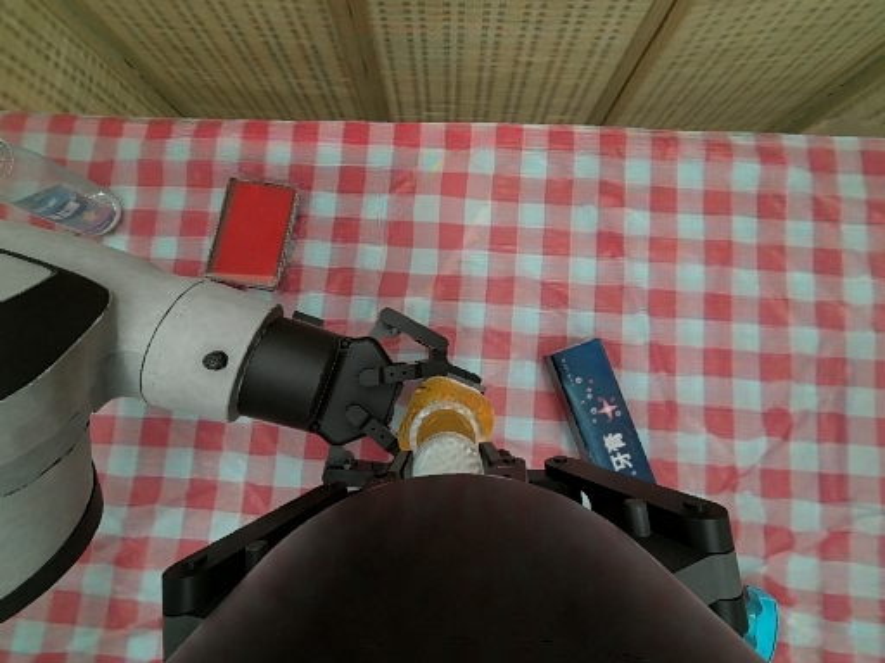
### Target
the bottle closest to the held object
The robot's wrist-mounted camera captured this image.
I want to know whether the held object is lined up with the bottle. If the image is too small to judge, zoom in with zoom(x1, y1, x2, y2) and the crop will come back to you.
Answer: zoom(350, 380, 540, 570)
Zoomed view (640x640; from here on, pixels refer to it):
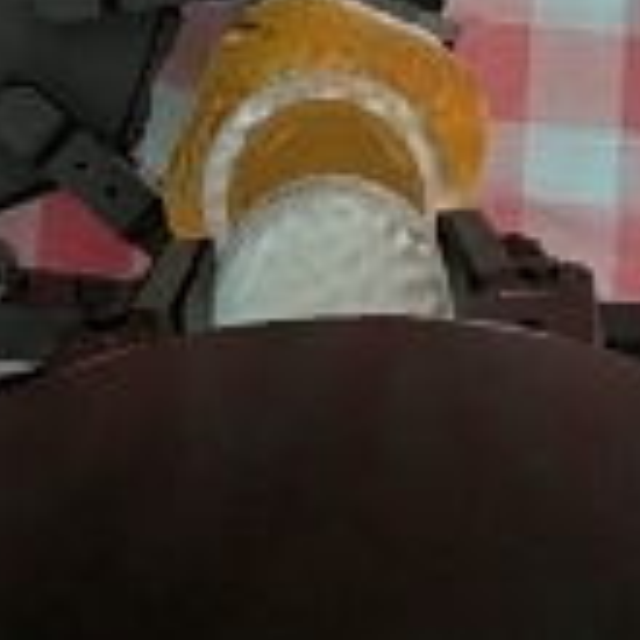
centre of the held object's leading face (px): [331, 288]
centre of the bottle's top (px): [325, 211]
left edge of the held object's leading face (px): [217, 288]
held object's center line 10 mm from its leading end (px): [332, 313]
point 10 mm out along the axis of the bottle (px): [325, 226]
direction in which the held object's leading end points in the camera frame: [0.00, 0.04, 1.00]
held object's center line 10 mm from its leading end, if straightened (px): [331, 307]
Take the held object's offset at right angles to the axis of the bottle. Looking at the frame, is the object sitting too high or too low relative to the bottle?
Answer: Too low
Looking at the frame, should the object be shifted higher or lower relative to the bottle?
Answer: Higher
